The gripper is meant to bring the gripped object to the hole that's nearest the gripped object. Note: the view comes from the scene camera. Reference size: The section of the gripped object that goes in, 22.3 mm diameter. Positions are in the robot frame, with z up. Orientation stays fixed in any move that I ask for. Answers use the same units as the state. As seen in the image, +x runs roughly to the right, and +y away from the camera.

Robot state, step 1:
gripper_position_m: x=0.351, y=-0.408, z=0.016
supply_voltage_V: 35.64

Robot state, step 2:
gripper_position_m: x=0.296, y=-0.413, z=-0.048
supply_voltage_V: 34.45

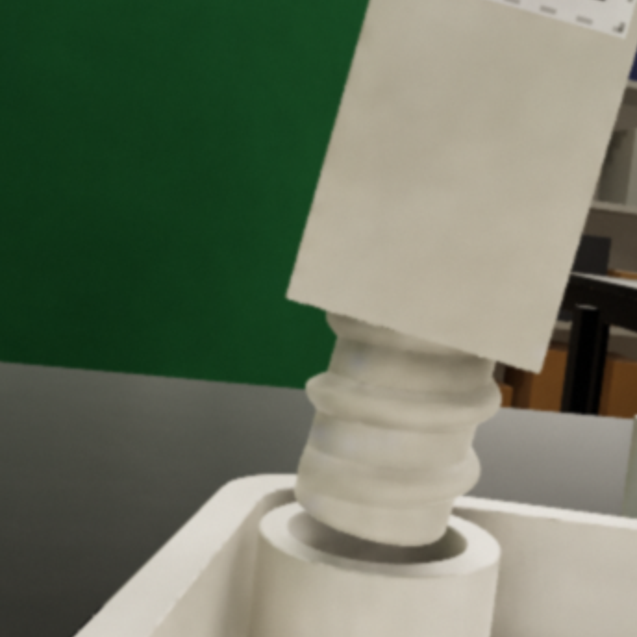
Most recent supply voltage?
34.45 V
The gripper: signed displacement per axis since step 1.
x=-0.055, y=-0.005, z=-0.064
